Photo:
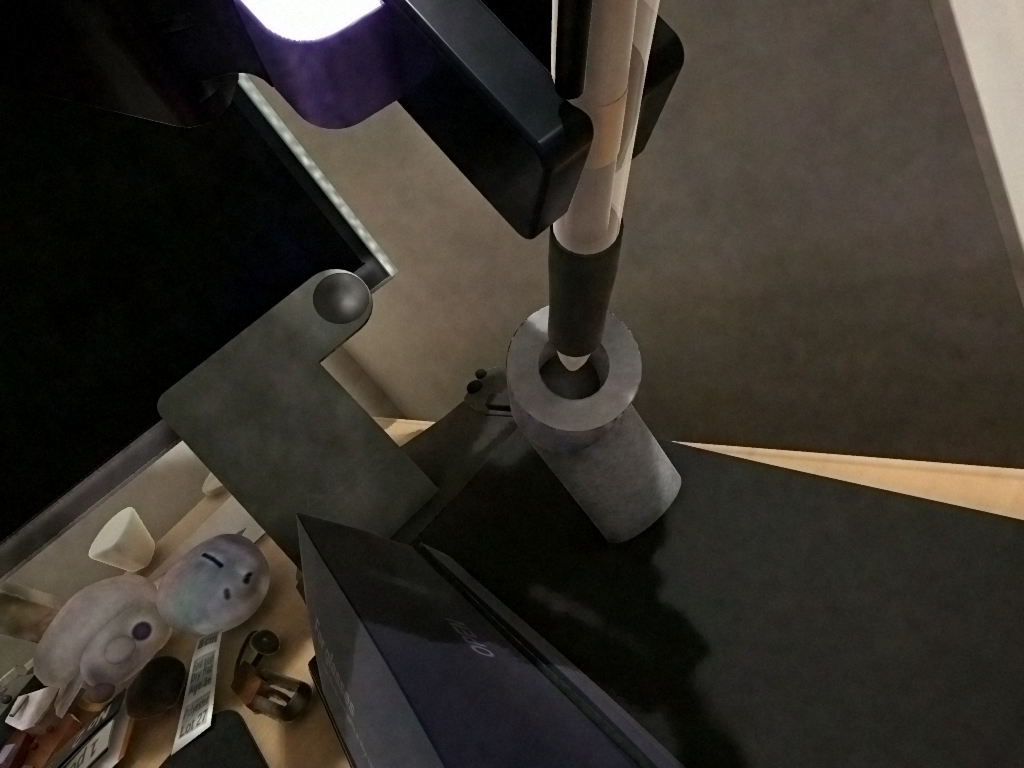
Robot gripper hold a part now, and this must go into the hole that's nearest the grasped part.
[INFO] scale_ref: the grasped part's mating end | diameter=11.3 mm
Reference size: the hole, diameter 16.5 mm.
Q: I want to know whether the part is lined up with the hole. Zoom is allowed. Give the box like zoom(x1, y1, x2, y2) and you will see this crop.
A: zoom(480, 280, 640, 440)
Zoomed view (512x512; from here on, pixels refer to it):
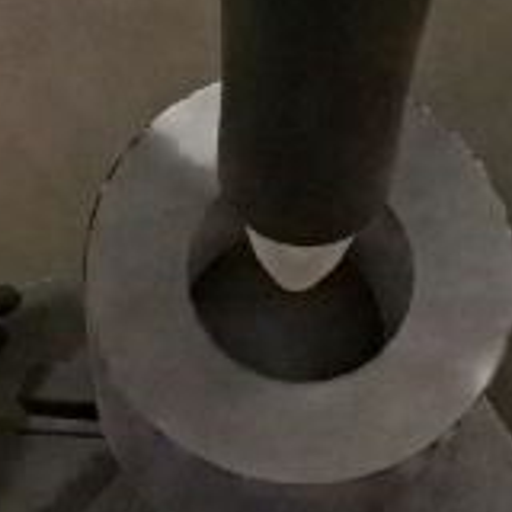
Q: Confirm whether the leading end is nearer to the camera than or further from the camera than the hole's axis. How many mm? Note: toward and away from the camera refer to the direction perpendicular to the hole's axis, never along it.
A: Nearer, 0.4 mm
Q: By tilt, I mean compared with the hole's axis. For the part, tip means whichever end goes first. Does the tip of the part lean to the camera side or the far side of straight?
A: It leans to the camera side, by 5.5°.
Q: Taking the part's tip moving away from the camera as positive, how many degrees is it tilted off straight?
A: -5.5°
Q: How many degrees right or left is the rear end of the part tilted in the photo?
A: 4.3° left.
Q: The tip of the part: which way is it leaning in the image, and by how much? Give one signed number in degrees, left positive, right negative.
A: -4.3°
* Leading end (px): [296, 267]
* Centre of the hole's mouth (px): [300, 271]
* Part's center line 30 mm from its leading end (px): [311, 77]
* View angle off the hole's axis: 15.4 degrees
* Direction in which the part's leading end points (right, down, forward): [0.06, 0.33, 0.94]
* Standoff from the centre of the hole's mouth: 2.3 mm
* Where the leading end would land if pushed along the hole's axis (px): [294, 275]
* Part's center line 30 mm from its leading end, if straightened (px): [336, 133]
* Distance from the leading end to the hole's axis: 0.5 mm
